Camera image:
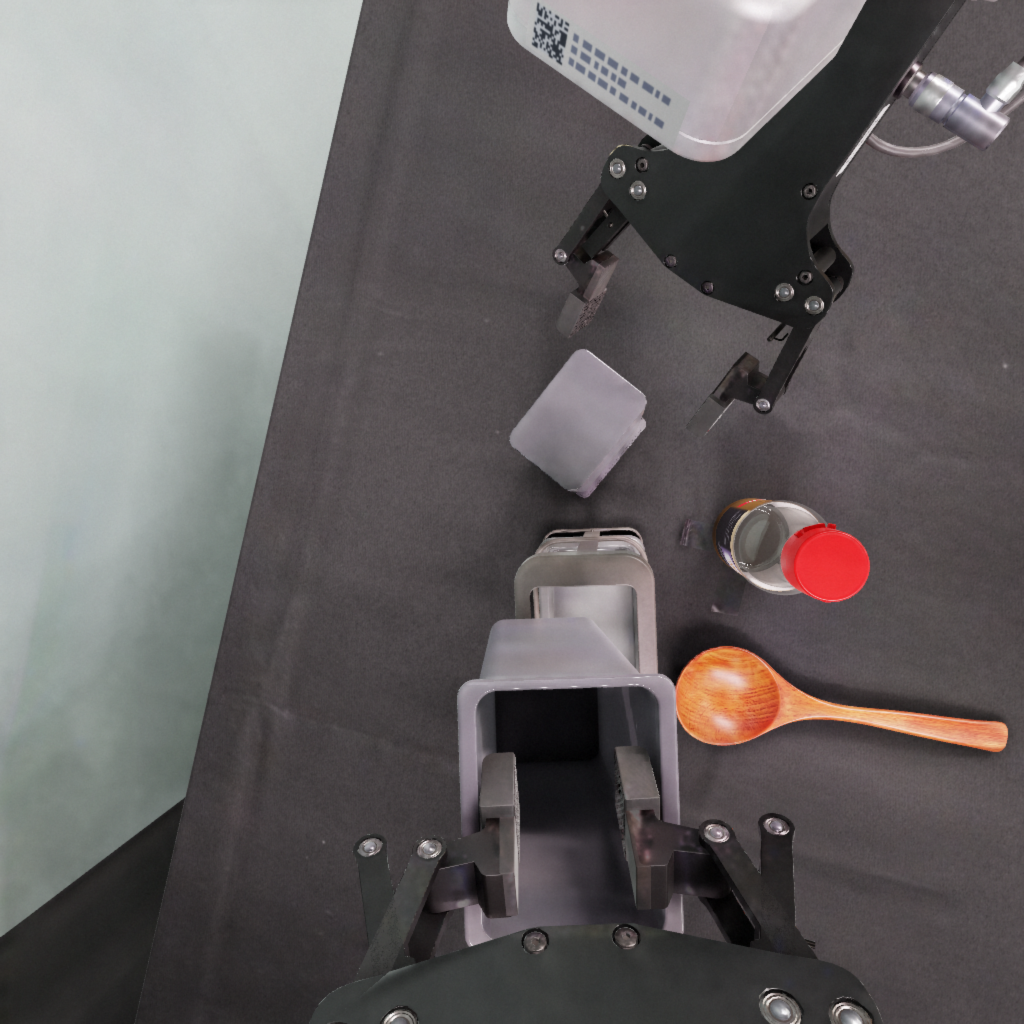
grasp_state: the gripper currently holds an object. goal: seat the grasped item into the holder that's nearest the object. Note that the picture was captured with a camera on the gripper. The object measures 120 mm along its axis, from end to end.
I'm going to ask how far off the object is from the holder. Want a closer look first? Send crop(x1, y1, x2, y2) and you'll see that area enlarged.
crop(310, 480, 720, 890)
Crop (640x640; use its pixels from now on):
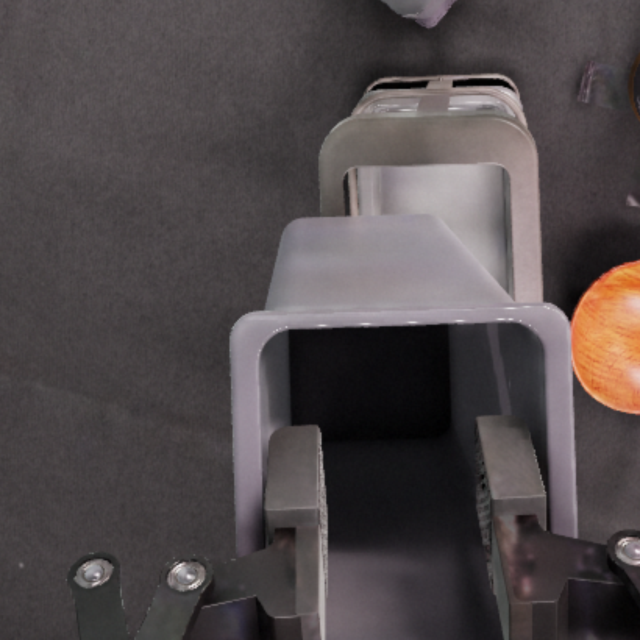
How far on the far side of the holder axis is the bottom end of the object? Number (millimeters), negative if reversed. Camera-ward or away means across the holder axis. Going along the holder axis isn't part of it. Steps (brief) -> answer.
Leading end at (367, 328), holder at (429, 278)
Gap along the axis ≈ 20.1 mm
Pushed straight in, it lands at (374, 307)
Its miss has a component of 42.1 px away from the camera
Scale that way ≈ 3.59 px/mm
Offset = 42.1 / 3.59 = 11.7 mm
Answer: 11.7
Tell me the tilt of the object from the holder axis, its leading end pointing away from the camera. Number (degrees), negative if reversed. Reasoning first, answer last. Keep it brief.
Leading end at (367, 328)
50 mm back along its center line: (379, 385)
If it were straight, that would be at (346, 396)
The difference has a component of 18.8 px towards the camera
At about 4.6 px/mm, that's 18.8 / 4.6 = 4.1 mm
Its rear end leans asin(4.1 / 50) = 5° that way, so its leading end points away from the camera
Answer: 5
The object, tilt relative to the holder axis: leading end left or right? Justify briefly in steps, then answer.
Leading end at (367, 328)
50 mm back along its center line: (379, 385)
If it were straight, that would be at (346, 396)
The difference has a component of 29.7 px right
At about 4.75 px/mm, that's 29.7 / 4.75 = 6.3 mm
Its rear end leans asin(6.3 / 50) = 7° that way, so its leading end points left
Answer: left
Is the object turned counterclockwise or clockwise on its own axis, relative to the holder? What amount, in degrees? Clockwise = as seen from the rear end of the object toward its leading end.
0°
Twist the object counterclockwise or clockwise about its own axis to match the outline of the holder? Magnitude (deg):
0°
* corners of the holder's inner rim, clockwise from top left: (341, 167), (510, 163), (518, 390), (350, 390)
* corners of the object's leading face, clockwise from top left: (280, 217), (447, 212), (455, 439), (287, 444)
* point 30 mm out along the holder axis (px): (424, 308)
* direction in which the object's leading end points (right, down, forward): [0.00, 0.01, 1.00]
